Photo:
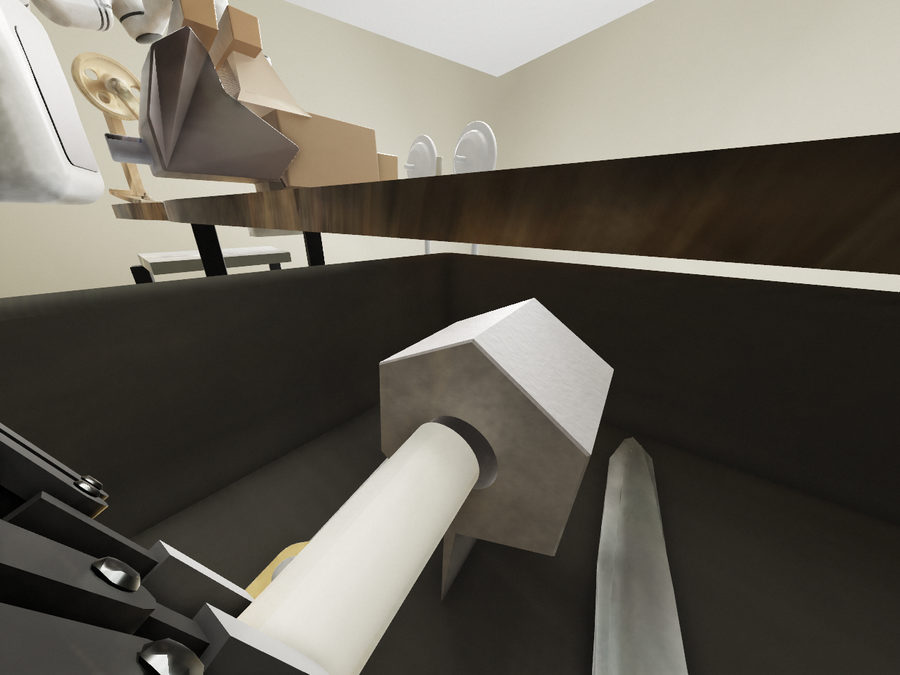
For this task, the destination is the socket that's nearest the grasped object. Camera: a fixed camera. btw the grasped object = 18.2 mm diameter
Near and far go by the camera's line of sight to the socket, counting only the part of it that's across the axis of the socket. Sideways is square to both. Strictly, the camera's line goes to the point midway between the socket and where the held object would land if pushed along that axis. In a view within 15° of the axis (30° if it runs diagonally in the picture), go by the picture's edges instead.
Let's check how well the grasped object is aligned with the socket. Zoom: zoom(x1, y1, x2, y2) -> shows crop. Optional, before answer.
zoom(300, 280, 650, 630)
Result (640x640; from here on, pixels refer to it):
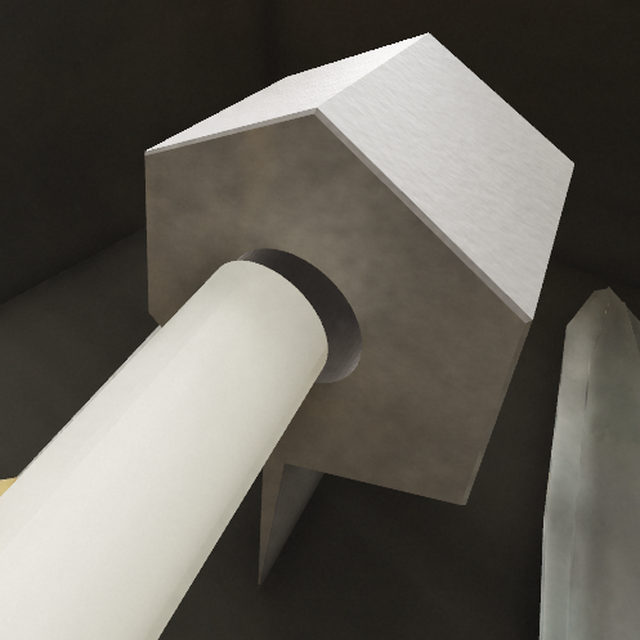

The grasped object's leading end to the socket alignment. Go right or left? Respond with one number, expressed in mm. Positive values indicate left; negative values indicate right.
-2.0

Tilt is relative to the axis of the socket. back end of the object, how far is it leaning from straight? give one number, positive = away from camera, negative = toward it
+3°

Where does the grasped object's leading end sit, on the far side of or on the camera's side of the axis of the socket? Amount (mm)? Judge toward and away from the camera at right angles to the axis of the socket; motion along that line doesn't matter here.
Camera's side, 1.4 mm

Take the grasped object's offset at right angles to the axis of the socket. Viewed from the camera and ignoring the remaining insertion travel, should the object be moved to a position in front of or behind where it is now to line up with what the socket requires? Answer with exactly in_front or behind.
behind

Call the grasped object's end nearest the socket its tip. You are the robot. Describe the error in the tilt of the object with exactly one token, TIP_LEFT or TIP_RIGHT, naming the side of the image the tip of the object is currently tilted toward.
TIP_LEFT

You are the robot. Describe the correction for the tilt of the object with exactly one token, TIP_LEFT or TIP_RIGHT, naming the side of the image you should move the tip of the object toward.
TIP_RIGHT

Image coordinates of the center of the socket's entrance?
(290, 316)

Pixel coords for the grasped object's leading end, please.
(267, 318)

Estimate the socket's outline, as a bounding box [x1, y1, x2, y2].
[227, 248, 361, 383]

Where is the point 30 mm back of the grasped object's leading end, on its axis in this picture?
(89, 546)

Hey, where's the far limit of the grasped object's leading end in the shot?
(242, 348)

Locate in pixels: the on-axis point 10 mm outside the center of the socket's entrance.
(248, 366)

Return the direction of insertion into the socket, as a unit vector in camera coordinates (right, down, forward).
[0.54, -0.31, 0.78]

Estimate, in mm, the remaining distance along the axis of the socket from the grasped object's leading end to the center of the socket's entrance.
4.0 mm

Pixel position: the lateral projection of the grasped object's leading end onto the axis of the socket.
(274, 335)

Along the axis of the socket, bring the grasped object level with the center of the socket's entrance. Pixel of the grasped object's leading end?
(283, 300)
